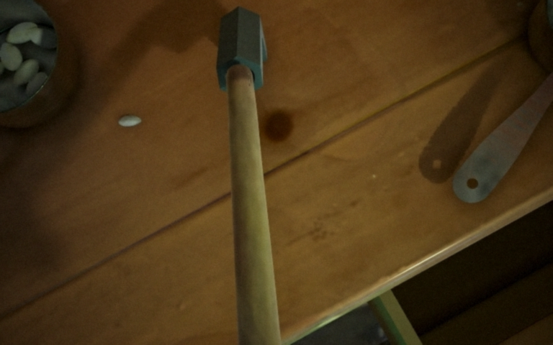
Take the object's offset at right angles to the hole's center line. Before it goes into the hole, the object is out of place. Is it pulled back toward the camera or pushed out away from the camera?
Pulled back

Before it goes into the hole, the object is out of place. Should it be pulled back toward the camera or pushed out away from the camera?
Pushed out

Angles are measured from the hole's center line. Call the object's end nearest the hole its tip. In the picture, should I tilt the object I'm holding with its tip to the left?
No

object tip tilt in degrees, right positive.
-4

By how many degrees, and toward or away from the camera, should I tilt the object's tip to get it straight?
3 degrees, away from the camera.

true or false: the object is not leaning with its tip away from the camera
true
